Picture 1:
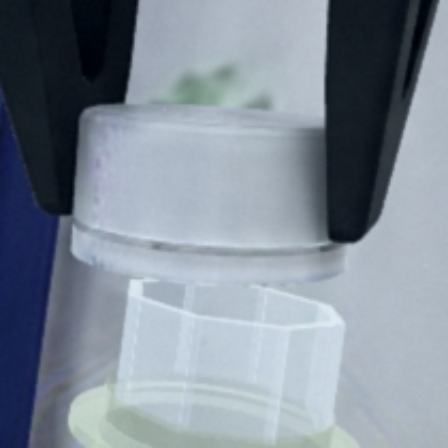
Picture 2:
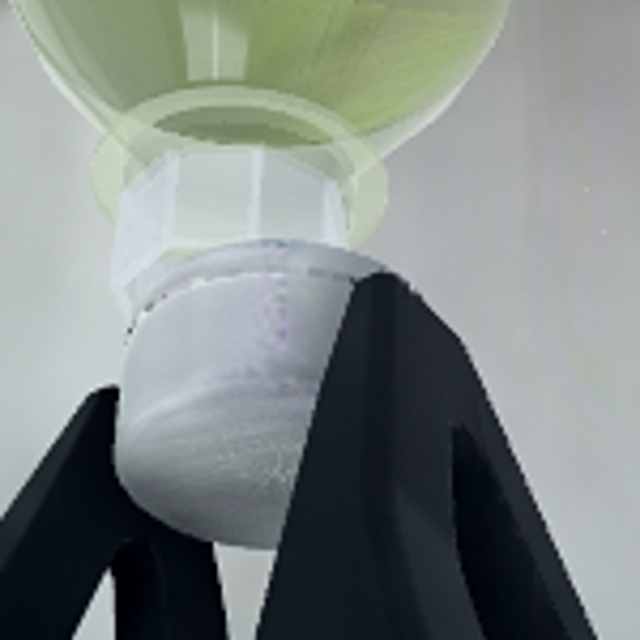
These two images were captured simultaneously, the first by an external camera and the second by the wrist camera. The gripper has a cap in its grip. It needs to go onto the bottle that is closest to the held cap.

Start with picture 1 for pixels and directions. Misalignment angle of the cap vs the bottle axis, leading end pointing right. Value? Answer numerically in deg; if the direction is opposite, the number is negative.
4

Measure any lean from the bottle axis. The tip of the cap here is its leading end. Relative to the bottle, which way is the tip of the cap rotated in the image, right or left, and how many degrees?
Right, 4 degrees

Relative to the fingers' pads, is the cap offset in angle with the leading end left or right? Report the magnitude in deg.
left, 1°

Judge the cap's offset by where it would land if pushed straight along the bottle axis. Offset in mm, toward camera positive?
-4.1 mm

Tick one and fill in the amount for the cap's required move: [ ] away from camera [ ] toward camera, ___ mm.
Toward camera, 4.1 mm

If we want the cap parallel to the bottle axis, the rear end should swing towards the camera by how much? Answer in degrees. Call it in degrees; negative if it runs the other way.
-3
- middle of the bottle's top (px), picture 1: x=233, y=300
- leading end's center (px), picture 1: x=208, y=254
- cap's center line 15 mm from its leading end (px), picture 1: x=216, y=122
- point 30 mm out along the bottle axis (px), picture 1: x=270, y=27
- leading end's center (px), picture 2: x=281, y=339
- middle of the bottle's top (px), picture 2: x=230, y=302
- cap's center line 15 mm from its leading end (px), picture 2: x=277, y=469
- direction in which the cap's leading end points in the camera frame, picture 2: [0.04, -0.75, 0.66]
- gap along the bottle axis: 4.0 mm
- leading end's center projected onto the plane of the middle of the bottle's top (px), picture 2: x=282, y=305
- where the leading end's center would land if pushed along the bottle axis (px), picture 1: x=204, y=289
